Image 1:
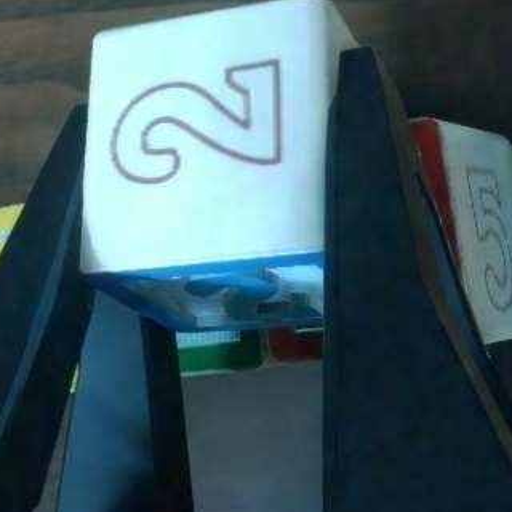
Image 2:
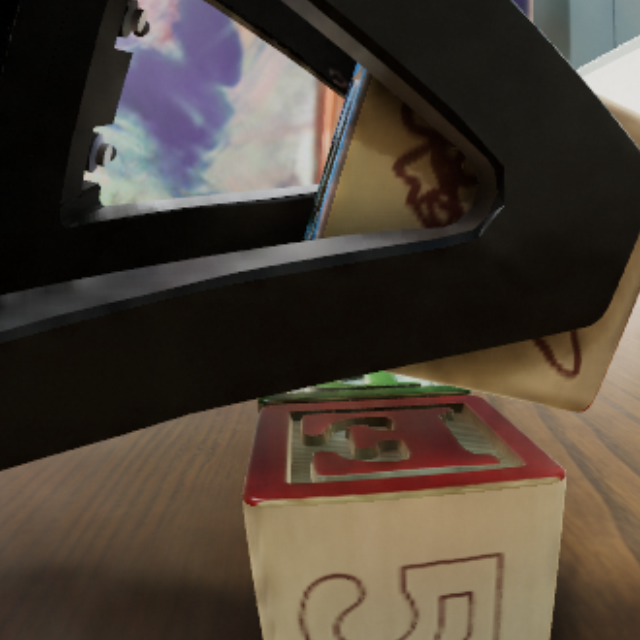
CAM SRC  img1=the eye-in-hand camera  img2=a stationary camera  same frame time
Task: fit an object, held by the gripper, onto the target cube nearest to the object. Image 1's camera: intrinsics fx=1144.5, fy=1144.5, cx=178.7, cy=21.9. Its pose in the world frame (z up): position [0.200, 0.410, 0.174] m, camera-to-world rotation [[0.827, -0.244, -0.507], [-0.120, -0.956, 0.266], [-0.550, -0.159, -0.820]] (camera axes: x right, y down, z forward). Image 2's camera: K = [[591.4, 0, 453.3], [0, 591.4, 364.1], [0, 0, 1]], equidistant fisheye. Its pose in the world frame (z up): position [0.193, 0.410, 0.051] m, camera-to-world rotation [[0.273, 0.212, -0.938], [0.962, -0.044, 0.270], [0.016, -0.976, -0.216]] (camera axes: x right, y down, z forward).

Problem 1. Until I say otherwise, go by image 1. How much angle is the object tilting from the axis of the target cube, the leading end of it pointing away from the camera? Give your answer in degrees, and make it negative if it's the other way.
9
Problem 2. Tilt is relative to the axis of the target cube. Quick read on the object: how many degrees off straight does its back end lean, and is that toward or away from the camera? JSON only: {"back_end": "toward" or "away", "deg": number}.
{"back_end": "toward", "deg": 9}
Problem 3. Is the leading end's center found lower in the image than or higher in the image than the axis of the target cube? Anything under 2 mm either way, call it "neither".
Higher
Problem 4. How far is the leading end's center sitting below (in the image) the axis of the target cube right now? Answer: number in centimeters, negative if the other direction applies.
-0.36
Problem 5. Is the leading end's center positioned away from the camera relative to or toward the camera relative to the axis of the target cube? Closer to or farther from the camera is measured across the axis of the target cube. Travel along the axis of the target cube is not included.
Away
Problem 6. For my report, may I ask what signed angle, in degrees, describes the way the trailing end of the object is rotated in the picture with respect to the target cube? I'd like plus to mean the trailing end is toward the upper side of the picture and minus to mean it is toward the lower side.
+17°
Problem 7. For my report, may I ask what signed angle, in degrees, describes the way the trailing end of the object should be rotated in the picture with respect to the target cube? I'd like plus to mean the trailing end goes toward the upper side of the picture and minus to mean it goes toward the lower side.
-17°
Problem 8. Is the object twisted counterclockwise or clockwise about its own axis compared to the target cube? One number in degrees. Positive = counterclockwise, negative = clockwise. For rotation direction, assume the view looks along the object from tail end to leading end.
0
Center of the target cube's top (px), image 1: [351, 242]
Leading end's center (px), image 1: [283, 213]
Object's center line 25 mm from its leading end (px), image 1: [215, 145]
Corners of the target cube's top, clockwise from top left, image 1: [242, 150], [439, 111], [477, 349], [267, 366]
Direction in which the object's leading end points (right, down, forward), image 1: [0.38, 0.44, 0.81]
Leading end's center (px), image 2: [420, 335]
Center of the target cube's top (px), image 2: [389, 434]
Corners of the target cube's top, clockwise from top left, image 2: [258, 402], [481, 391], [578, 475], [236, 503]
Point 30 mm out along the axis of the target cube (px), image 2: [389, 150]
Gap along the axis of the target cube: 1.00 cm
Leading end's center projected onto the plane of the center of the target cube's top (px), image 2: [420, 419]
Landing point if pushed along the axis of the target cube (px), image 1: [317, 214]
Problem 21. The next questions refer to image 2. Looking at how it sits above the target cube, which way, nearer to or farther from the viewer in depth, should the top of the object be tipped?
Away from the viewer
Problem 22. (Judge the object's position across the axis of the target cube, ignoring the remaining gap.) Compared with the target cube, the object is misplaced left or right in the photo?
Right
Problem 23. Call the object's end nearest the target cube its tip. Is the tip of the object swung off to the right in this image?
No.
